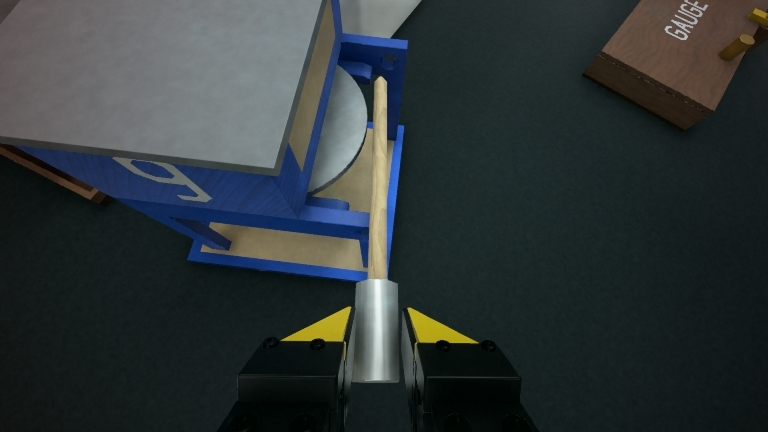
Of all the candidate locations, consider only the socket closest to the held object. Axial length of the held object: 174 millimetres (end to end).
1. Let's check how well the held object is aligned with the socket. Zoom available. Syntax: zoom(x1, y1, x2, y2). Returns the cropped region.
zoom(330, 20, 430, 120)
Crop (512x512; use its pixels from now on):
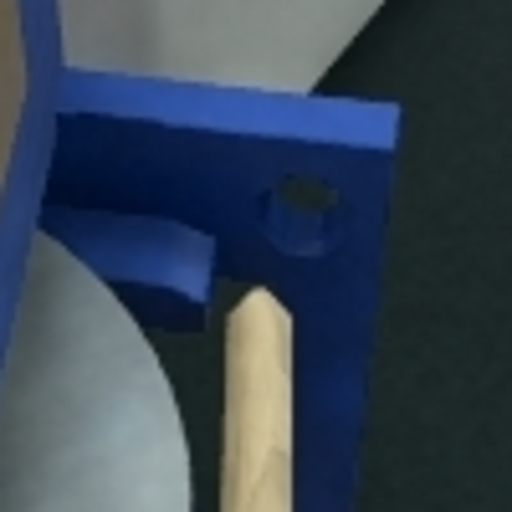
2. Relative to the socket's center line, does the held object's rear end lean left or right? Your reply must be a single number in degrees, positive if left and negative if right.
-5
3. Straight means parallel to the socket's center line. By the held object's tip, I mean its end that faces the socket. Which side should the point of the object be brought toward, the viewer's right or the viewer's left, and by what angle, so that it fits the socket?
The viewer's right, 5°
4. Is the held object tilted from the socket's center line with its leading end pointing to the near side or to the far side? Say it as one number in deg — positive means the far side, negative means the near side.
11
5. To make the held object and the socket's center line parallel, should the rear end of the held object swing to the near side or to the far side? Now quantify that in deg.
Far side, 11 degrees
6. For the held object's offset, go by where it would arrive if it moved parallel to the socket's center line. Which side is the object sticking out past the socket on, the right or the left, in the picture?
left
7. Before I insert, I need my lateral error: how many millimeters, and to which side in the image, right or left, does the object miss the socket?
3.9 mm, left
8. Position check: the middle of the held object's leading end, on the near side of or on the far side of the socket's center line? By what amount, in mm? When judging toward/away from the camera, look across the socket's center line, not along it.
Far side, 2.8 mm
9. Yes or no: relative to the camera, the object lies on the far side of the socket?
Yes
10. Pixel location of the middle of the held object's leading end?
[260, 300]
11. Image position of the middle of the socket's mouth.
[303, 217]
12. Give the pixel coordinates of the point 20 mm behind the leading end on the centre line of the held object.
[258, 403]
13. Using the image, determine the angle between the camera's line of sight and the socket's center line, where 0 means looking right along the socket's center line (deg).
42 degrees
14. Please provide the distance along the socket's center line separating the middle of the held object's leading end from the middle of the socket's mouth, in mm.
12.2 mm
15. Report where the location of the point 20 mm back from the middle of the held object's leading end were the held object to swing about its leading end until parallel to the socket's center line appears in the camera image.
[241, 424]
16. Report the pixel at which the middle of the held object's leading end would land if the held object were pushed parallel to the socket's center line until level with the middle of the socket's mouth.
[271, 229]
